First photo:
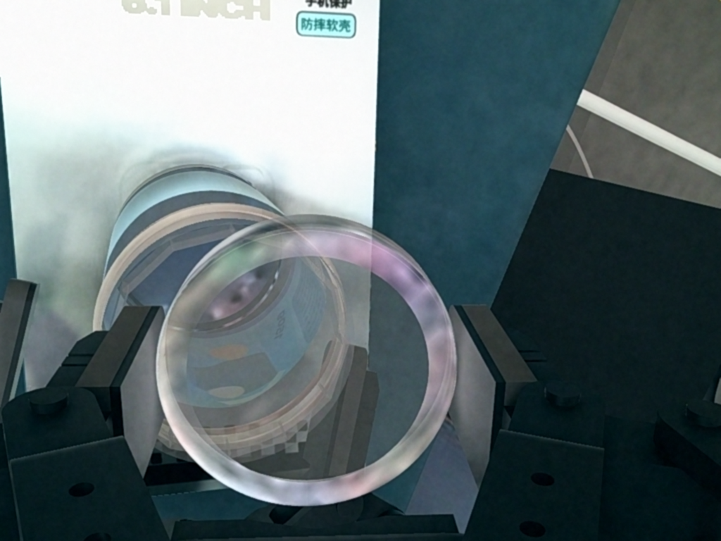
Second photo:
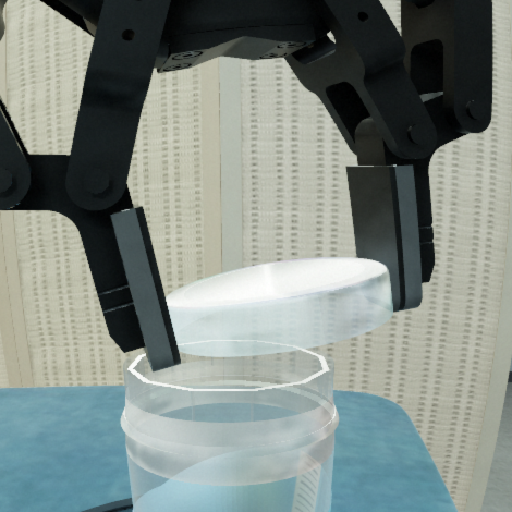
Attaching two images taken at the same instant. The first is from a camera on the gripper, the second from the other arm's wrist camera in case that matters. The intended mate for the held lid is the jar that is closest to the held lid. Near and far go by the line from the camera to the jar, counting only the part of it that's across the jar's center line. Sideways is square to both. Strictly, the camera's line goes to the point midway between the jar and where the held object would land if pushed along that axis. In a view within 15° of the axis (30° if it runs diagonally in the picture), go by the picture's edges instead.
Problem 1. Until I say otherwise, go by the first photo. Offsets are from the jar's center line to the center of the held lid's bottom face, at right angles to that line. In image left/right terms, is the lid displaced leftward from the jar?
No
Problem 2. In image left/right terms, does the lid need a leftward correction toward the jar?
Yes
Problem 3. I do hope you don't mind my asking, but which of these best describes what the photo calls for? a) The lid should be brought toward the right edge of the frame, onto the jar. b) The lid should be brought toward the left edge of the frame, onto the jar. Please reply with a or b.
b
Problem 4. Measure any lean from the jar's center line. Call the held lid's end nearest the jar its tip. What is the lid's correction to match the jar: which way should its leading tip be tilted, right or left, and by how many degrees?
Left, 10 degrees
